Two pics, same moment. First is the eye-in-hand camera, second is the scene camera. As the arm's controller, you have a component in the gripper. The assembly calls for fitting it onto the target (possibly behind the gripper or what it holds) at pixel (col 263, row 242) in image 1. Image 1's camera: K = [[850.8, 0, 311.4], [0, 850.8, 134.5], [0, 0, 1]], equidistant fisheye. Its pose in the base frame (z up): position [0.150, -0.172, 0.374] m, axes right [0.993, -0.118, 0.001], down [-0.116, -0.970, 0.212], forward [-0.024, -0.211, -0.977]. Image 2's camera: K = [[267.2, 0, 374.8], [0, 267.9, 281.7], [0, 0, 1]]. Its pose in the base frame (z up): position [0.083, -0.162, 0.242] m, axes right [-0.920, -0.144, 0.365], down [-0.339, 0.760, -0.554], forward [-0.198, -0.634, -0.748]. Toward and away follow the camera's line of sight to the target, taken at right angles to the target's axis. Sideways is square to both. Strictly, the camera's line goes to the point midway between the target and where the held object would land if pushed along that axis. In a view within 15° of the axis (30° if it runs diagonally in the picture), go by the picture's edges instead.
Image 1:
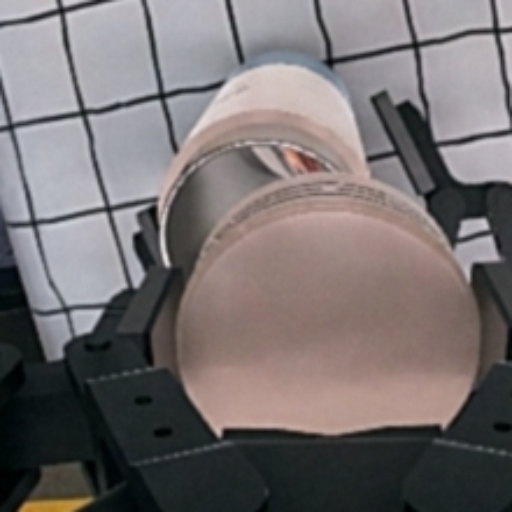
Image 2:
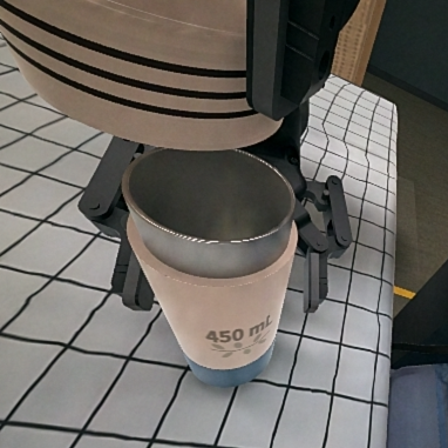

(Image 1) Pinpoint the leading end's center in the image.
(327, 304)
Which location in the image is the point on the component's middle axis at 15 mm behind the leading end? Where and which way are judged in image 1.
(327, 329)
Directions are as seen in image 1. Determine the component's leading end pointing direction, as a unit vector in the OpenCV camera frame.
[0.00, -0.17, 0.99]
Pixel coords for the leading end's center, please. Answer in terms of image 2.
(175, 83)
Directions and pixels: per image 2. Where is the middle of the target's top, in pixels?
(219, 187)
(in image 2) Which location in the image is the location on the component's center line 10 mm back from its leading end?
(167, 44)
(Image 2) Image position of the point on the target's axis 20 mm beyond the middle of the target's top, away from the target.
(215, 135)
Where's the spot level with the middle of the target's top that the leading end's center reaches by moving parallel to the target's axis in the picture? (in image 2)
(188, 159)
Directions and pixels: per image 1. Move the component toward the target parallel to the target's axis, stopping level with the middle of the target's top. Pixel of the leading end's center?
(325, 264)
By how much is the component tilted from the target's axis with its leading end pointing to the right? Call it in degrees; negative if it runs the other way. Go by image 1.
0
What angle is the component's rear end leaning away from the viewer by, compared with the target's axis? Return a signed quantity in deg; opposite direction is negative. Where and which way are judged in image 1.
-3
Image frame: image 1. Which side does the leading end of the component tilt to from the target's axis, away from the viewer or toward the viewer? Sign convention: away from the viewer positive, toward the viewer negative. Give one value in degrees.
+3
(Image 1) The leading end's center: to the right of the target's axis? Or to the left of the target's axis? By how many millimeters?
16 mm right
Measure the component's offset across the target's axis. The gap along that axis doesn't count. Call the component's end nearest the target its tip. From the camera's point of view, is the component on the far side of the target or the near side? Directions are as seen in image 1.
The far side
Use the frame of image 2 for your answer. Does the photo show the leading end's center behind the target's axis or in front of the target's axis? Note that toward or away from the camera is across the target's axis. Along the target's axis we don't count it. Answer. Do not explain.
behind
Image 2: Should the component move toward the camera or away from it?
toward
